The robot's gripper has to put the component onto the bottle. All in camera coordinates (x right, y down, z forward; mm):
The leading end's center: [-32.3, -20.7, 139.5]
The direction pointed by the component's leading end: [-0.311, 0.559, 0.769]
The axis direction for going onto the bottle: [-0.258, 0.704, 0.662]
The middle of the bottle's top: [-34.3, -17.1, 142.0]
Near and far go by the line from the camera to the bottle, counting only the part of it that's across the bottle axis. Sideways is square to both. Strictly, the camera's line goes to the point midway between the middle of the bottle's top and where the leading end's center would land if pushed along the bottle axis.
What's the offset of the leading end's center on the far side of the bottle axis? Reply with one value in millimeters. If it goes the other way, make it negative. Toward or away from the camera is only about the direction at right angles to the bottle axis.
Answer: 0.6
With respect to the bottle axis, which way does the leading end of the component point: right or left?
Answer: left
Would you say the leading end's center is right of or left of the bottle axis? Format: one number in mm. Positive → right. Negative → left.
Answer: 0.8
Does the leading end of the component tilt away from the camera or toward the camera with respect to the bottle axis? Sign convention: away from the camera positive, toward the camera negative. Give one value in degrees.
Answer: 10
